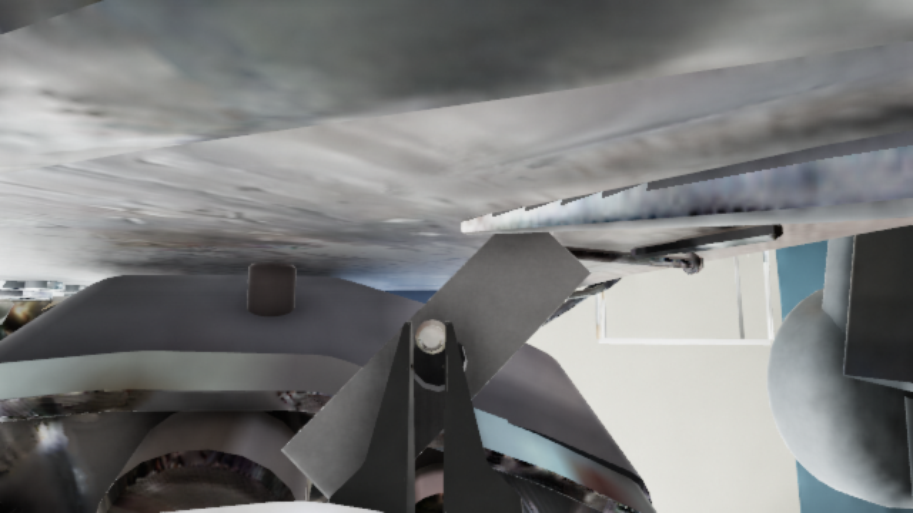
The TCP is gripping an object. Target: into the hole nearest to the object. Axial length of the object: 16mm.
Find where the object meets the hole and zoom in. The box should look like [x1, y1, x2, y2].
[340, 280, 500, 440]
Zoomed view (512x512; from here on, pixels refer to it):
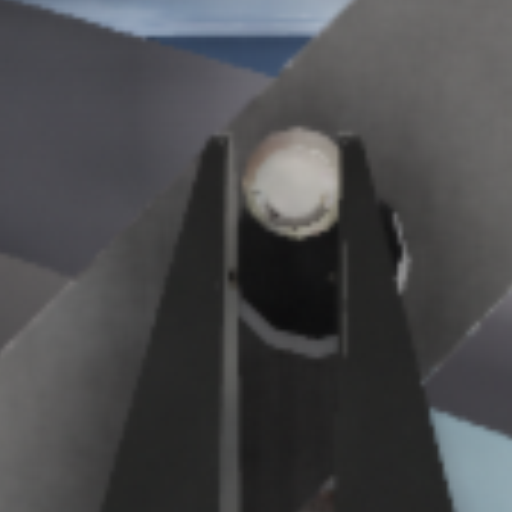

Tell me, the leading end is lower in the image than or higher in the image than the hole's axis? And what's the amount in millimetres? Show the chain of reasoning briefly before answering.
Leading end at (298, 181), hole at (316, 262)
Gap along the axis ≈ 2.4 mm
Pushed straight in, it lands at (299, 180)
Its miss has a component of 82.3 px up in the image
Scale that way ≈ 14.19 px/mm
Offset = 82.3 / 14.19 = 5.8 mm
=> Higher, 5.8 mm

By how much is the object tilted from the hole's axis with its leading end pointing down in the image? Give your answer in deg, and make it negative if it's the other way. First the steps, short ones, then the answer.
Leading end at (298, 181)
10 mm back along its center line: (296, 185)
If it were straight, that would be at (296, 186)
The difference has a component of 1.4 px up in the image
At about 15.78 px/mm, that's 1.4 / 15.78 = 0.1 mm
Its tail end leans asin(0.1 / 10) = 1° that way, so its leading end points down in the image
=> 1

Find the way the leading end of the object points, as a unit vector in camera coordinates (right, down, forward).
[-0.03, 0.13, 0.99]

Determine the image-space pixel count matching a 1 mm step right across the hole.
14.2

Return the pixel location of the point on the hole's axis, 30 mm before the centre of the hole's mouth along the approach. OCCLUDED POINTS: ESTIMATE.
(312, 310)

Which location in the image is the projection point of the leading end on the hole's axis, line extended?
(315, 265)
